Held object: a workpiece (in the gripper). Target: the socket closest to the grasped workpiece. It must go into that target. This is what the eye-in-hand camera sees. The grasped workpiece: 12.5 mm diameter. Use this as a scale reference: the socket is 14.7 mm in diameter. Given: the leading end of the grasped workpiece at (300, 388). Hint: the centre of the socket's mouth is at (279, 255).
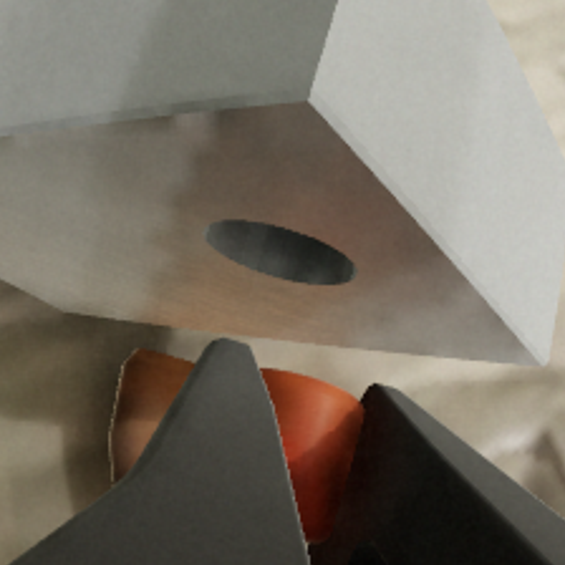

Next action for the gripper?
Swing the workpiece's back end 4° farther from the camera, pivoting on its leading end. Shift the workpiece 5.1 mm left and 1.9 mm closer to the camera. Then slide it straight in.
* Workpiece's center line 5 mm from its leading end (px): (286, 440)
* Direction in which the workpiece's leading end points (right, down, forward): [0.25, -0.87, 0.42]
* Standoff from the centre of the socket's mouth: 11.2 mm
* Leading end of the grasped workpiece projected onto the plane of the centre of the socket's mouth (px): (330, 275)
